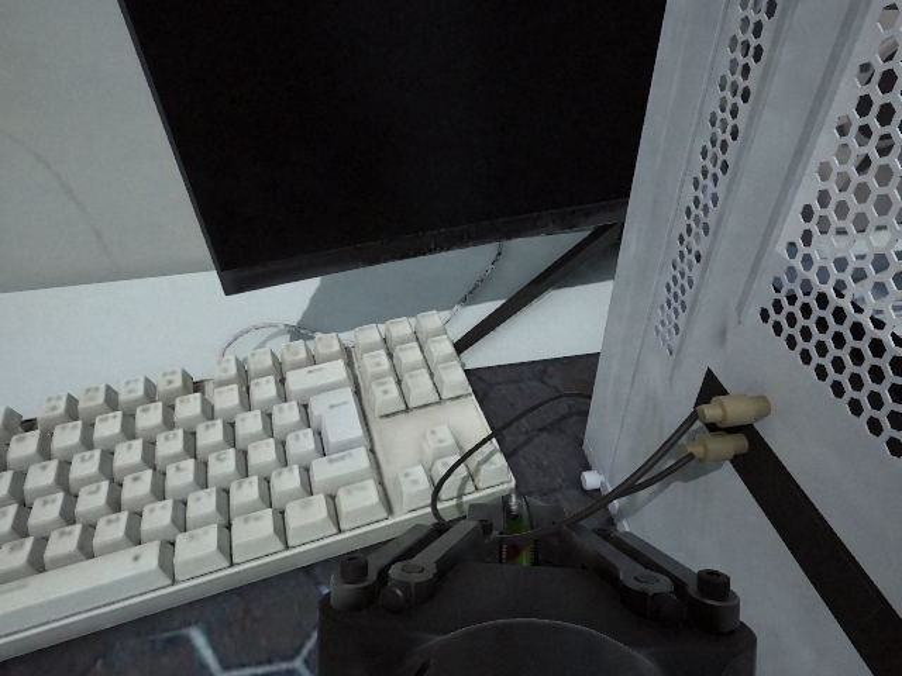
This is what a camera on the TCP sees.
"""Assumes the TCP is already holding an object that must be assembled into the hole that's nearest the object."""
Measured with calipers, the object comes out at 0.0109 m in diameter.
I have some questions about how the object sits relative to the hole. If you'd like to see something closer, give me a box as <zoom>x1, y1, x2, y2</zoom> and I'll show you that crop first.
<zoom>440, 460, 590, 610</zoom>
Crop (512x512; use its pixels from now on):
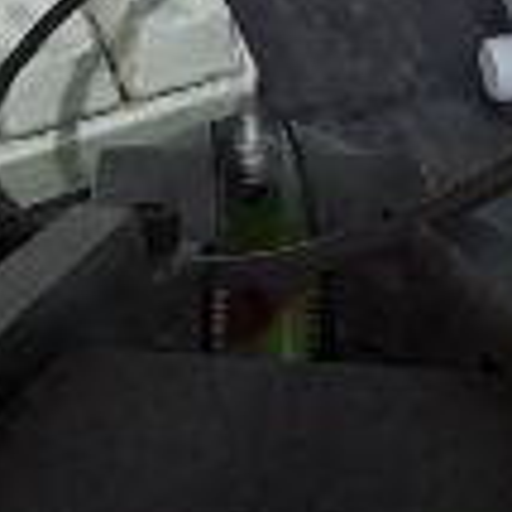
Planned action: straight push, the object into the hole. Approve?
No. Tilt the object's top 5 deg towards the camera, pivoting on its bottom. Move the object 2 mm left and 8 mm towards the camera. Then slide it straight in.
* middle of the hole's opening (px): (221,288)
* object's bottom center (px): (247,174)
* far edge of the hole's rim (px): (225,235)
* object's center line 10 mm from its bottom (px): (250,120)
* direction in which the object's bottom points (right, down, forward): [0.02, 0.82, 0.57]
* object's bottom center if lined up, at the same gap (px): (224,234)
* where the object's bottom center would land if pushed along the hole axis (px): (243,228)
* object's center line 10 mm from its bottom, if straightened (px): (250,126)
